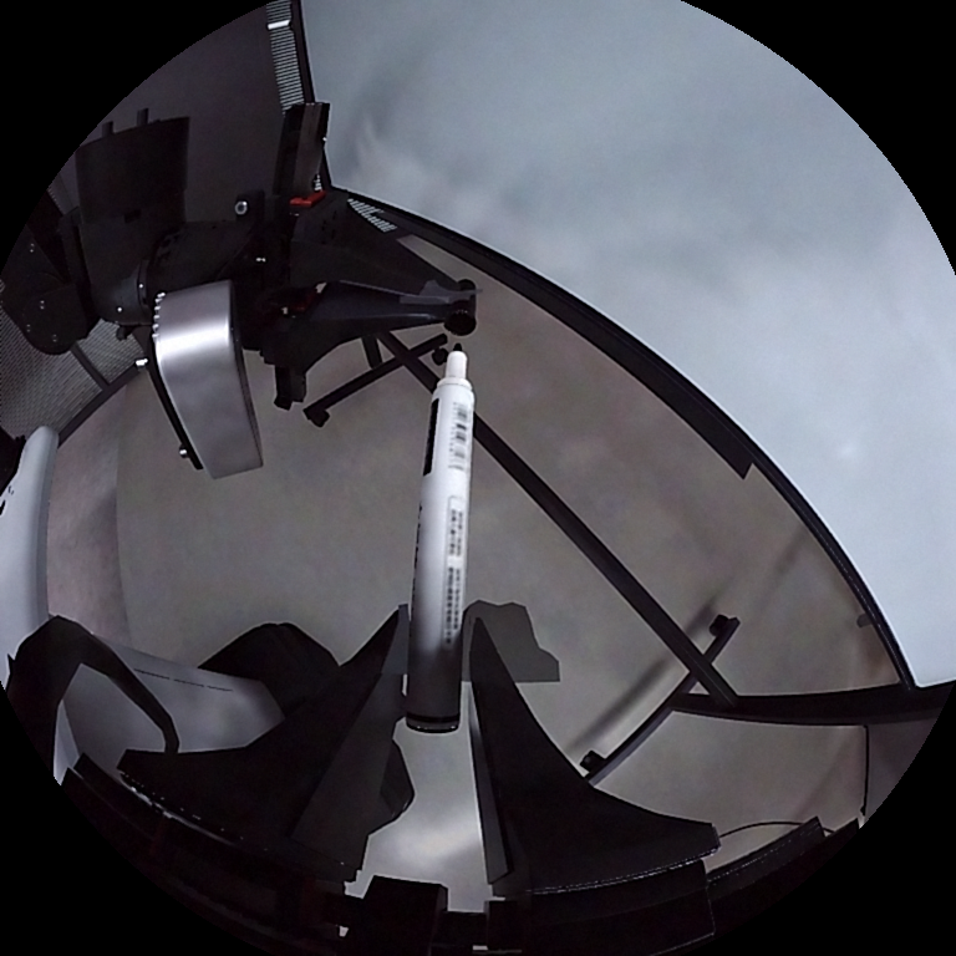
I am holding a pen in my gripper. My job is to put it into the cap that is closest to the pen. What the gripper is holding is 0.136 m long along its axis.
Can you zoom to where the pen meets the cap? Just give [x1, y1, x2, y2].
[400, 290, 540, 430]
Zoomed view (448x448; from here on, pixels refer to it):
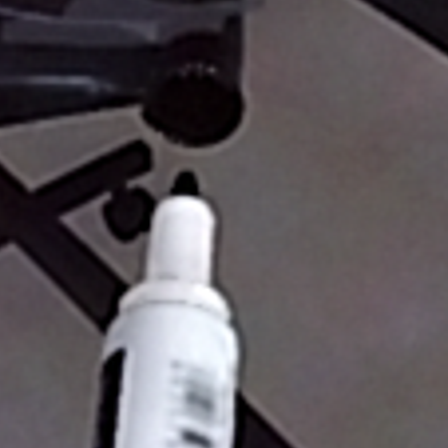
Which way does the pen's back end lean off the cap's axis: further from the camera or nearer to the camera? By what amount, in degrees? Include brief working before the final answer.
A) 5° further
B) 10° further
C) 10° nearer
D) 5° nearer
If it were straight, the pen would be seen about 36° from end-on
It's seen about 46° from end-on
Its back end leans 46 - 36 = 10° further from the camera, so its leading end points nearer to the camera
So: B
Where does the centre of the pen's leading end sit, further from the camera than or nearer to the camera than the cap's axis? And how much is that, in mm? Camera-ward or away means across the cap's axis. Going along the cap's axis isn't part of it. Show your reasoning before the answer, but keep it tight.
Leading end at [187, 172], cap at [193, 108]
Gap along the axis ≈ 20.3 mm
Pushed straight in, it lands at [197, 89]
Its miss has a component of 18.9 px nearer to the camera
Scale that way ≈ 5.86 px/mm
Offset = 18.9 / 5.86 = 3.2 mm
So: 3.2 mm nearer
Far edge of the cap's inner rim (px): [189, 141]
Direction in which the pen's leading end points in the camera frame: [0.04, -0.92, 0.39]
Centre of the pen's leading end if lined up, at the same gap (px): [183, 191]
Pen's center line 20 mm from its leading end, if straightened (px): [174, 273]
